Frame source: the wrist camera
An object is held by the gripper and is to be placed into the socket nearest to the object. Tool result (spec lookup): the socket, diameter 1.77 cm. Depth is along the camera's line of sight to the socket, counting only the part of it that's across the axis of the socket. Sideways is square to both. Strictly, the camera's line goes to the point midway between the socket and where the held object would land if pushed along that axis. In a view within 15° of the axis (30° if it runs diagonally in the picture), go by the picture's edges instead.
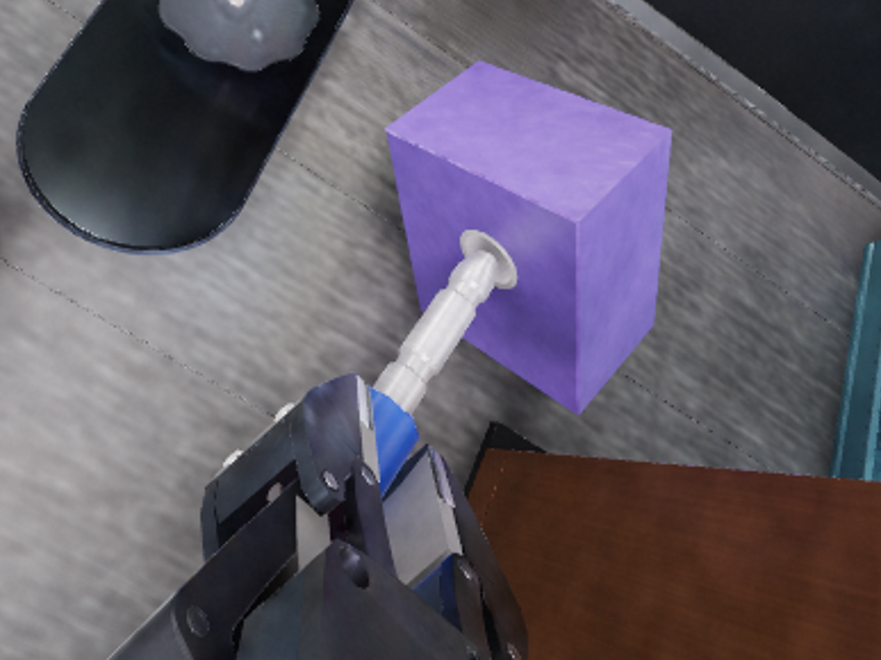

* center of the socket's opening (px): (487, 259)
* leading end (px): (487, 258)
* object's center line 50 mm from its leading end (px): (394, 397)
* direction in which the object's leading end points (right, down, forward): [0.55, -0.63, 0.54]
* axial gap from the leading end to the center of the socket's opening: 2.3 mm
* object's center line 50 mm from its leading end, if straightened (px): (366, 371)
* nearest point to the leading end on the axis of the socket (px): (483, 264)

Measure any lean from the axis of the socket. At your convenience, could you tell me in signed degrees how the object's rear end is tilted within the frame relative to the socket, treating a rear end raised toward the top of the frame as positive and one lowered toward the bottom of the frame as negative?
-11°

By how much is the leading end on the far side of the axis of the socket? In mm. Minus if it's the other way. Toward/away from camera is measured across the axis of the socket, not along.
-4.2
